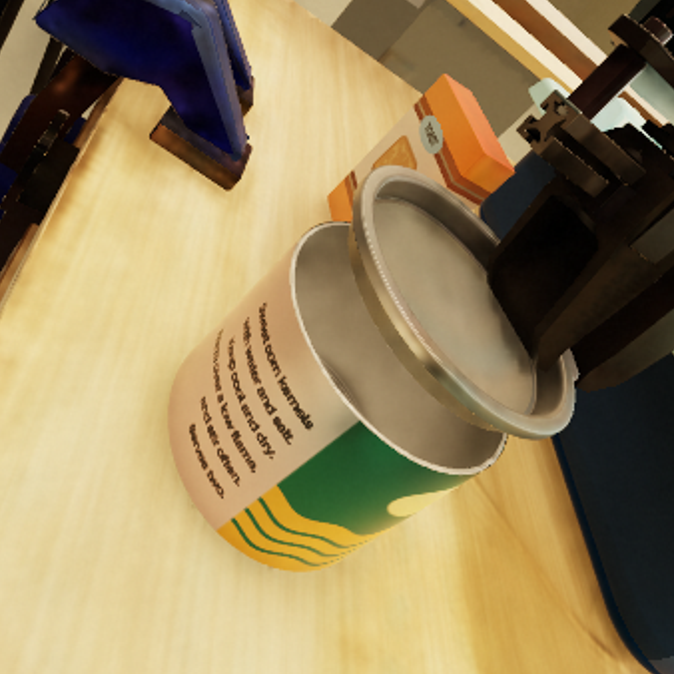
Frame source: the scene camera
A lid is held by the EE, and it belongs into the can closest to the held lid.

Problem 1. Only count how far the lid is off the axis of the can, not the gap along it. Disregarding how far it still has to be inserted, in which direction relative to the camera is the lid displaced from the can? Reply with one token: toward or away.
away

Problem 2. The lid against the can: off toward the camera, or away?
away

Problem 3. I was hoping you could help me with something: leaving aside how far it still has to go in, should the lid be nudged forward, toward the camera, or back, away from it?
forward

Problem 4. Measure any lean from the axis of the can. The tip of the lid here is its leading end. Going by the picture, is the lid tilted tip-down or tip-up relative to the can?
tip-up
